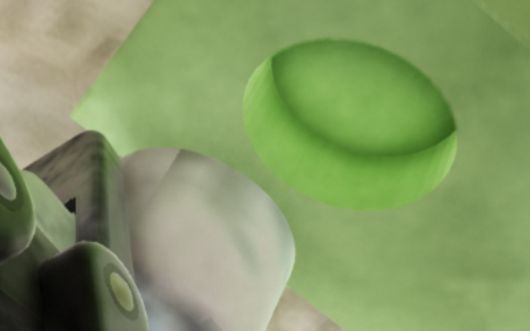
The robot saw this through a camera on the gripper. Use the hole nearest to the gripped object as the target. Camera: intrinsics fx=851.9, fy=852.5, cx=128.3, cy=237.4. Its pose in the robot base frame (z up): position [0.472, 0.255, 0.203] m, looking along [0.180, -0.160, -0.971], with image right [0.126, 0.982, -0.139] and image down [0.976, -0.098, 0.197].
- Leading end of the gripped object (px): (195, 228)
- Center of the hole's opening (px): (344, 130)
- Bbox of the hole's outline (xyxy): [242, 38, 456, 210]
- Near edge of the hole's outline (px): (390, 51)
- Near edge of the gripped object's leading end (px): (223, 162)
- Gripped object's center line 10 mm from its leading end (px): (167, 277)
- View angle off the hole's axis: 42 degrees
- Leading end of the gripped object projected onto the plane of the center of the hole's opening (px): (246, 138)
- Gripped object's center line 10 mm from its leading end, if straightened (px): (167, 277)
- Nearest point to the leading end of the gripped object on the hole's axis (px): (299, 228)

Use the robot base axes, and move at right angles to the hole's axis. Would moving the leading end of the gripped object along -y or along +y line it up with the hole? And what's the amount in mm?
14.8 mm +y

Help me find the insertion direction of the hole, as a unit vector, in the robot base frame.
[-0.52, 0.40, -0.76]

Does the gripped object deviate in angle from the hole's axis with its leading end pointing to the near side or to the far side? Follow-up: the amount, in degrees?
1 degree to the far side

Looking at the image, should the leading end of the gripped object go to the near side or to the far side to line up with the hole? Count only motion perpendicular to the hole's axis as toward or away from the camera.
Near side

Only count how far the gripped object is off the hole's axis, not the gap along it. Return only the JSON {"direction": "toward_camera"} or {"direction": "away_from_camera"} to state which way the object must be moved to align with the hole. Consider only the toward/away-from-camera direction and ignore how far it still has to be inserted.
{"direction": "toward_camera"}

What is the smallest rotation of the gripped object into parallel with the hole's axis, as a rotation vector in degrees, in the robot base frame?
[0, 0, 0]
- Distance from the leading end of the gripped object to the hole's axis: 16.7 mm
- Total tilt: 1 degree
